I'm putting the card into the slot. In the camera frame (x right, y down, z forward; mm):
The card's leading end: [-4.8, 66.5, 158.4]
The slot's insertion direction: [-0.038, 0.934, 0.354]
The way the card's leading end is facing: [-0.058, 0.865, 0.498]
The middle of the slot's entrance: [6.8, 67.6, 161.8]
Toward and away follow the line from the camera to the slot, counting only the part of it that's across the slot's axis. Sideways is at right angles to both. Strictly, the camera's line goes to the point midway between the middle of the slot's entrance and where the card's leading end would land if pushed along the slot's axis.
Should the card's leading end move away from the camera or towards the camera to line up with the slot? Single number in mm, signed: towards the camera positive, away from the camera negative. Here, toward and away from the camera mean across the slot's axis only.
-3

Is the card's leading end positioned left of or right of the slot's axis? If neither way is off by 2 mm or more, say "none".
Left

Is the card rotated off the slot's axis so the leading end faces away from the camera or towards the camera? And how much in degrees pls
Away, 9°

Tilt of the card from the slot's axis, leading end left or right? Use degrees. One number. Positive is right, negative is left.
-2
